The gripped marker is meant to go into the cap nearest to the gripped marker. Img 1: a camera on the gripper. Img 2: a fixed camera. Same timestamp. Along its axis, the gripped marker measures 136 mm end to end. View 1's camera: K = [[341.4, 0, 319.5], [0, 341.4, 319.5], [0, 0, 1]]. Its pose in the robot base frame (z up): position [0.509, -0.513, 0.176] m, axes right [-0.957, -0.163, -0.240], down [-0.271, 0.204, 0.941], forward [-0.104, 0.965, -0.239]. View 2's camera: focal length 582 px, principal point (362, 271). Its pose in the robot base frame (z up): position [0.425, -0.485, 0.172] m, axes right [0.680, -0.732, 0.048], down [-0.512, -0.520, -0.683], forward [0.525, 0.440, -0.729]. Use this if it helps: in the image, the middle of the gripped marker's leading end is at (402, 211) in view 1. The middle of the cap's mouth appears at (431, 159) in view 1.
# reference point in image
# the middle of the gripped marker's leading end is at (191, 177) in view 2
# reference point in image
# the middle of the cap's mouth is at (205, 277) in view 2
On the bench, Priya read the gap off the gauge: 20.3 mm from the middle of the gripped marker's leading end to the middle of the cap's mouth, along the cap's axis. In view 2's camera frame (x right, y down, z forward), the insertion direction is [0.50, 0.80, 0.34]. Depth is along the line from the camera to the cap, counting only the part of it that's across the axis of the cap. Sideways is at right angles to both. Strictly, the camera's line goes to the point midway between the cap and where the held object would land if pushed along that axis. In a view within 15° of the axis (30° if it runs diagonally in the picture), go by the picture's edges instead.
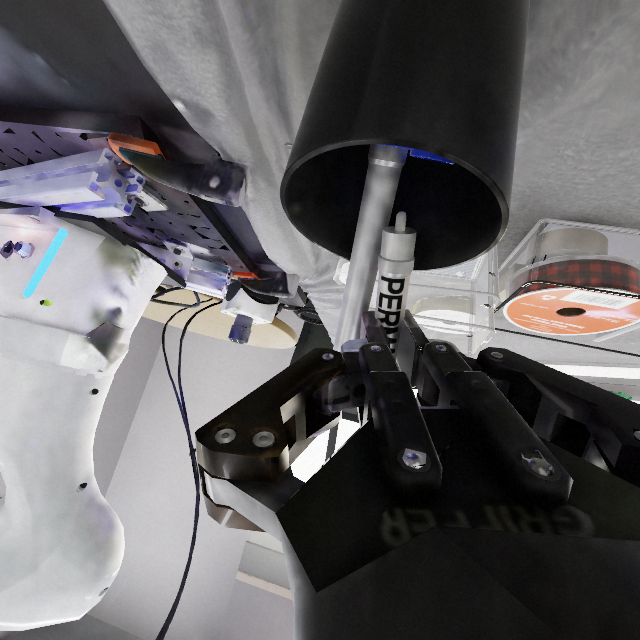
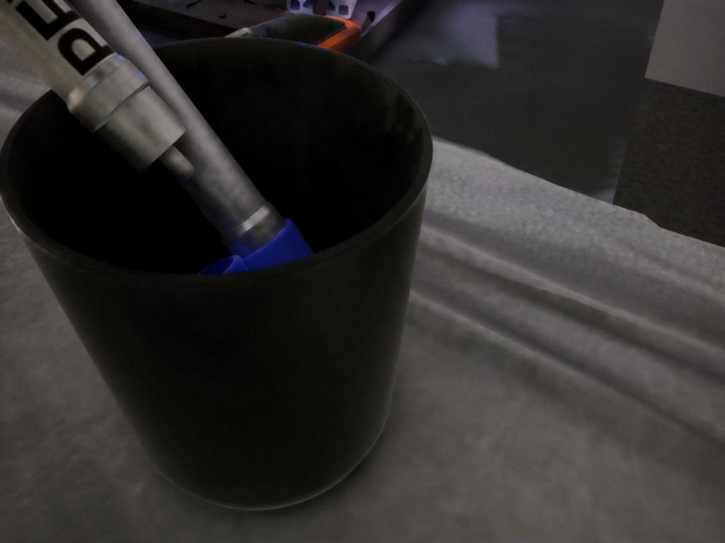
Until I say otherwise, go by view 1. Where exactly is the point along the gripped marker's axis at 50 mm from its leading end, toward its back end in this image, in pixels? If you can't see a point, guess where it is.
(388, 320)
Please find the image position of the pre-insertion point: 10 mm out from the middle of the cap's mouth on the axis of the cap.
(423, 186)
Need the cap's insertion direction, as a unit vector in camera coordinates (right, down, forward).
[0.18, -0.88, -0.44]
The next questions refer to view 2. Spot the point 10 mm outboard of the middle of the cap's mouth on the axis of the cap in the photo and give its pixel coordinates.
(178, 241)
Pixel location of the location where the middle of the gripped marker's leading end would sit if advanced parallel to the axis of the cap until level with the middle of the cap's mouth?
(245, 255)
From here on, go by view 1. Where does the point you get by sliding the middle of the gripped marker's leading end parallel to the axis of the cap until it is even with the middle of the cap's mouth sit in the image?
(417, 156)
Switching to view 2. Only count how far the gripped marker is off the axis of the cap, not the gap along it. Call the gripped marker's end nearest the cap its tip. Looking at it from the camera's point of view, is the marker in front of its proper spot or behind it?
front
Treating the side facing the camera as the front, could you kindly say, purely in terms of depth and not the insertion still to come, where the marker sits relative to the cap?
In front of it
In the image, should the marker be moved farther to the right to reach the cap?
No
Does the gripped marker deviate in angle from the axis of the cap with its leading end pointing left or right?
Right
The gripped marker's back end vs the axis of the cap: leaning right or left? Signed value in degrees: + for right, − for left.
-10
